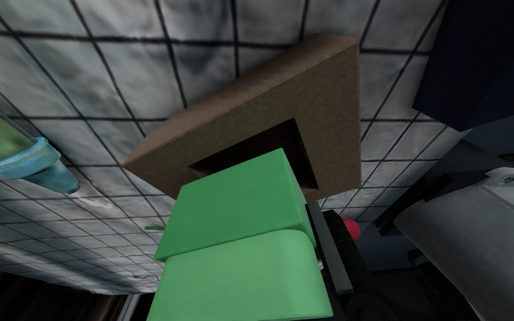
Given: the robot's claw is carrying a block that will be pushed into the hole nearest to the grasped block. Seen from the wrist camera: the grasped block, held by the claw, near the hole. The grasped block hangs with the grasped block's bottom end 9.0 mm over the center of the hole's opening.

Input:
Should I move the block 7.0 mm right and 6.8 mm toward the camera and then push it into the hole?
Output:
Yes. It's already straight, so go ahead.
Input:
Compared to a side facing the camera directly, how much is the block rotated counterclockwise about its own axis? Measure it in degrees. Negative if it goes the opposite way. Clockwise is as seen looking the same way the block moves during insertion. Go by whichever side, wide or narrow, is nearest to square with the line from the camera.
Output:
25
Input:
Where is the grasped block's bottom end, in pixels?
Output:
(252, 197)
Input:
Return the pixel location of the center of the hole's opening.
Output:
(261, 179)
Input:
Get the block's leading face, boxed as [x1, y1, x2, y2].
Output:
[181, 146, 308, 226]
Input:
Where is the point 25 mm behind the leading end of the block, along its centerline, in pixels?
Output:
(253, 236)
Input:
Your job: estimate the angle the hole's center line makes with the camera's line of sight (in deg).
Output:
49°
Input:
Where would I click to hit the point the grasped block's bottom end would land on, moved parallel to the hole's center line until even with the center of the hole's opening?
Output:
(251, 186)
